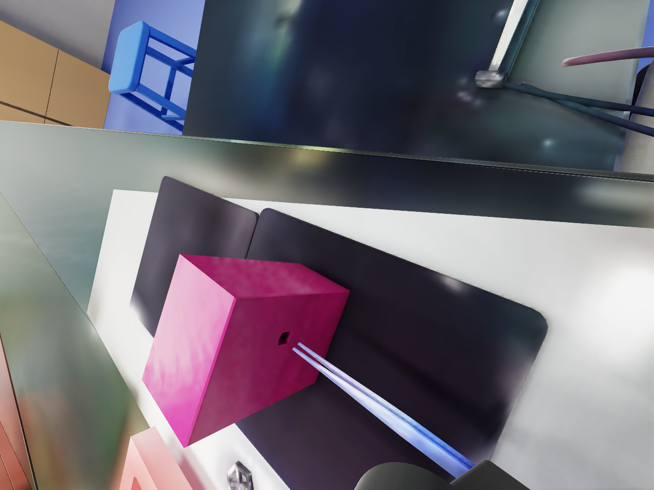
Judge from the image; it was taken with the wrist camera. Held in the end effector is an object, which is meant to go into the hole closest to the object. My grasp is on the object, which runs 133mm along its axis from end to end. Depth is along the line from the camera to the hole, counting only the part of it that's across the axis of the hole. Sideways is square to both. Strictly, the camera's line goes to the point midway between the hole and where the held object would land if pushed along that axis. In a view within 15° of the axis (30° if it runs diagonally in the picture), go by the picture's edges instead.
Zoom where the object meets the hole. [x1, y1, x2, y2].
[250, 280, 370, 400]
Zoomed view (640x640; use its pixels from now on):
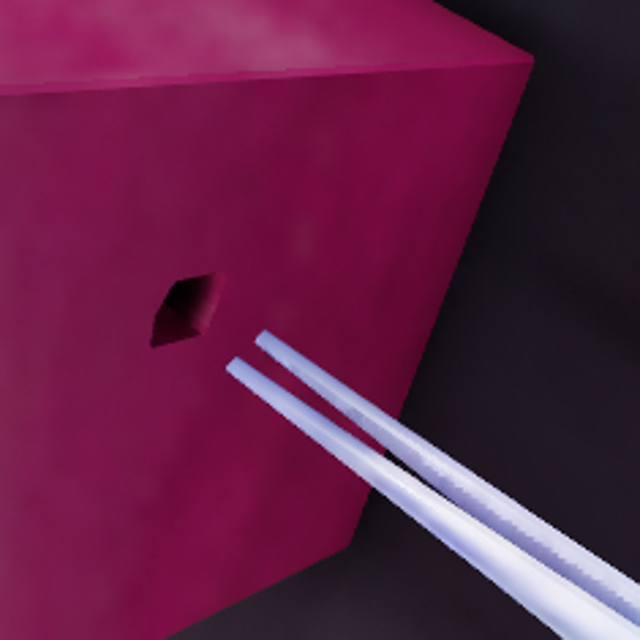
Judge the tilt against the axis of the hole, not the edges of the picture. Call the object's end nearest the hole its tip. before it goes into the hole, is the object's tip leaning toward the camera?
yes
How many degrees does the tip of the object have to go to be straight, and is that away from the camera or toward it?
10°, away from the camera
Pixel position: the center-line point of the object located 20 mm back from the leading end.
(460, 511)
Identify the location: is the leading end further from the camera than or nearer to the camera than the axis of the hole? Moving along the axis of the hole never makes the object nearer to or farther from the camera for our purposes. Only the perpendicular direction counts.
nearer
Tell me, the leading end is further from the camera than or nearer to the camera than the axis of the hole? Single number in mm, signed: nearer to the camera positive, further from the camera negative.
5.5
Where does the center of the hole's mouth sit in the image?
(187, 309)
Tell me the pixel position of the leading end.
(245, 350)
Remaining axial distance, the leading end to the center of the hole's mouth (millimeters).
9.7 mm
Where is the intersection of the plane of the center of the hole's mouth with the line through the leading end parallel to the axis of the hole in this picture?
(161, 283)
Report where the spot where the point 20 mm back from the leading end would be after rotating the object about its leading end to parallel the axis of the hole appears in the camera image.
(446, 509)
